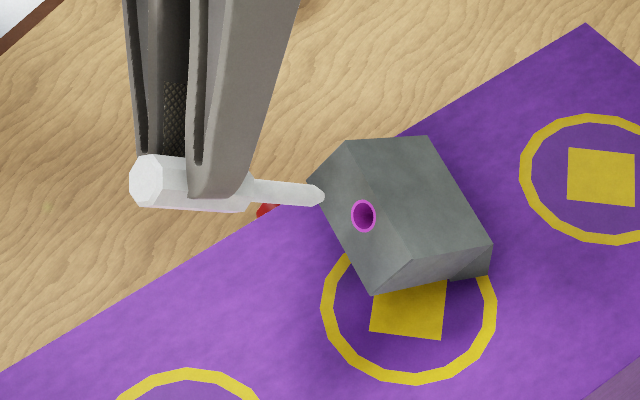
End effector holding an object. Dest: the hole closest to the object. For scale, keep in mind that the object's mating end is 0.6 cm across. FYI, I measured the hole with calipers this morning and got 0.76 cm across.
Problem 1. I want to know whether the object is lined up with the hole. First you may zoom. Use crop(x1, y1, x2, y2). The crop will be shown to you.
crop(200, 120, 390, 310)
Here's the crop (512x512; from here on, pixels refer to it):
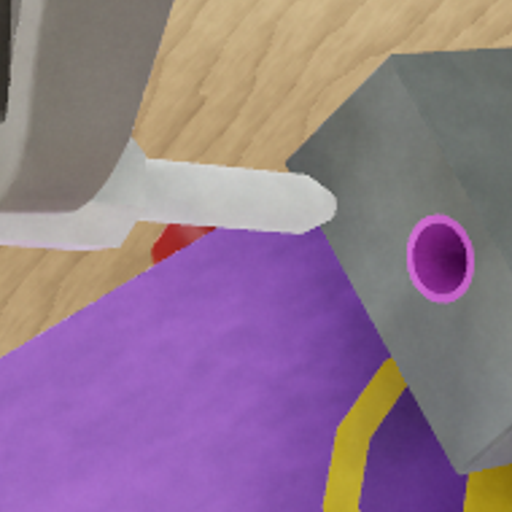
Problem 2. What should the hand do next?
Swing the object's rear end 7.8° down in the image and 2.1° farther from the camera, pivoting on its leading end. Shift the object 7 mm down in the image and 2 mm closer to the camera. Then slide it straight in.
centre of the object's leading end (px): [326, 206]
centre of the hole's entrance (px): [440, 258]
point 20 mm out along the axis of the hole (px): [310, 276]
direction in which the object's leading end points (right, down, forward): [0.66, 0.06, 0.75]
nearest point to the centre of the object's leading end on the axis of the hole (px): [352, 271]
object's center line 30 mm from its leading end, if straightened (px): [112, 231]
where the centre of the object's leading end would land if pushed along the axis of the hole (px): [414, 196]
